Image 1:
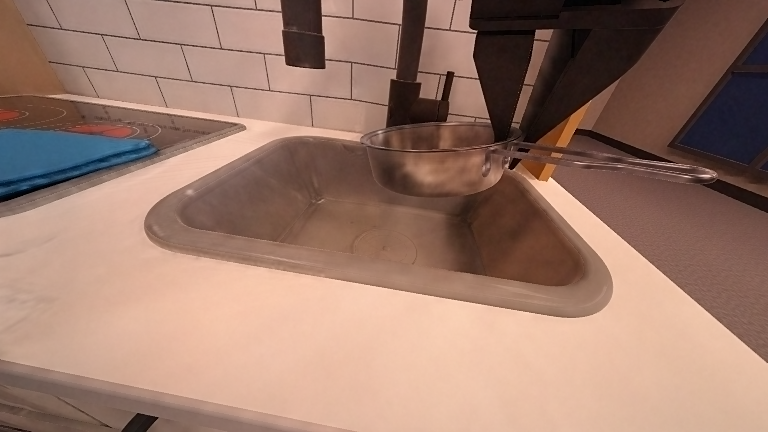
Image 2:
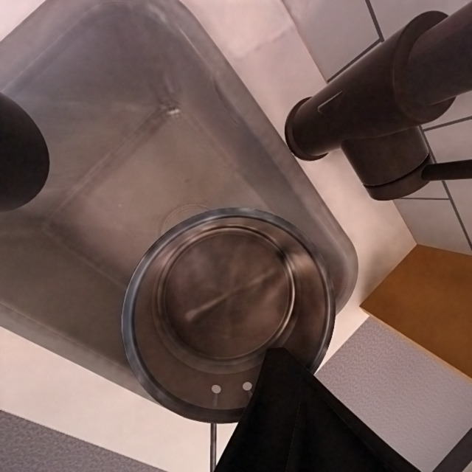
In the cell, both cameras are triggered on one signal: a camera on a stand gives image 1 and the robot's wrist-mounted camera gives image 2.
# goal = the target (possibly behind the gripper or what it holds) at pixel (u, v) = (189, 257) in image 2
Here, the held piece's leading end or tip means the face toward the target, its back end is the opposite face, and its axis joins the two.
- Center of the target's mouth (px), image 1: [388, 181]
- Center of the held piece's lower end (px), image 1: [434, 175]
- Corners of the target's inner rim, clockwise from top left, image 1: [137, 219], [293, 134], [506, 163], [624, 299]
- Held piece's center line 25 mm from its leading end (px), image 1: [435, 139]
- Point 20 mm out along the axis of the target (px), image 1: [391, 155]
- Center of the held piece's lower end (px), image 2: [229, 295]
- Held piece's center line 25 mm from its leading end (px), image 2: [236, 312]
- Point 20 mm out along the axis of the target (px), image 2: [190, 269]
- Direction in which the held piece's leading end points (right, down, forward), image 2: [-0.17, -0.02, 0.99]
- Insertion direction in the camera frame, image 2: [-0.25, -0.20, 0.95]
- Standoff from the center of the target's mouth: 9.9 mm
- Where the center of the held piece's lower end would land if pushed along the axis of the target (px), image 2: [226, 288]
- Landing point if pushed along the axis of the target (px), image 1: [431, 187]

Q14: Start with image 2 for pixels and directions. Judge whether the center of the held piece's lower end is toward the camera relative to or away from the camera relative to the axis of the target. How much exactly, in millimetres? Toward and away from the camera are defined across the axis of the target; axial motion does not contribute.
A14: Away, 27.6 mm

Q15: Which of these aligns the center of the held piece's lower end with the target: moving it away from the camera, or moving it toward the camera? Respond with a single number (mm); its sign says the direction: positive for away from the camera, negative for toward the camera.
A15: -27.6

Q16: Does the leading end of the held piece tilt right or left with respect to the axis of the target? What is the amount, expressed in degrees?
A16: Right, 2°

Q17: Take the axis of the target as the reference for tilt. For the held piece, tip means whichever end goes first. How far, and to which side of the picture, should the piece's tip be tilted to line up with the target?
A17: 2° to the left

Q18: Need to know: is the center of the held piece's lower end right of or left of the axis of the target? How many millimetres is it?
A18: Right, 16.8 mm

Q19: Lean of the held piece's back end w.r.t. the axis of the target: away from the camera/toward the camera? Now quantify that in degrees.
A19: Toward, 11°

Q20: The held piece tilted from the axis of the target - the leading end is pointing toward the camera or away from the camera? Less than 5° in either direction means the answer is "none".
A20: Away
